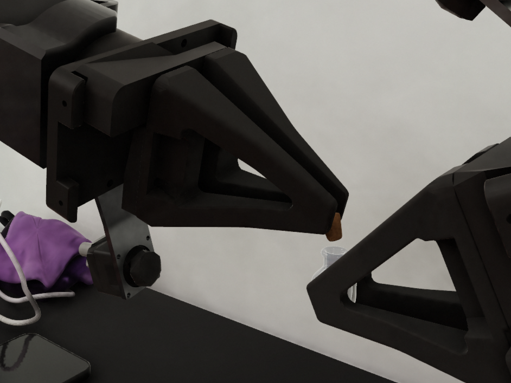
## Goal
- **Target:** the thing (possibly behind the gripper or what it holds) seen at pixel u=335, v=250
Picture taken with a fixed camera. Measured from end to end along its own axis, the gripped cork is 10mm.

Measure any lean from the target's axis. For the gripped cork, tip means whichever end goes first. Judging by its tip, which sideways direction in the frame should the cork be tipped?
Left
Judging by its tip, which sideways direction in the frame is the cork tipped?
Right
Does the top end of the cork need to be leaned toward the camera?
Yes
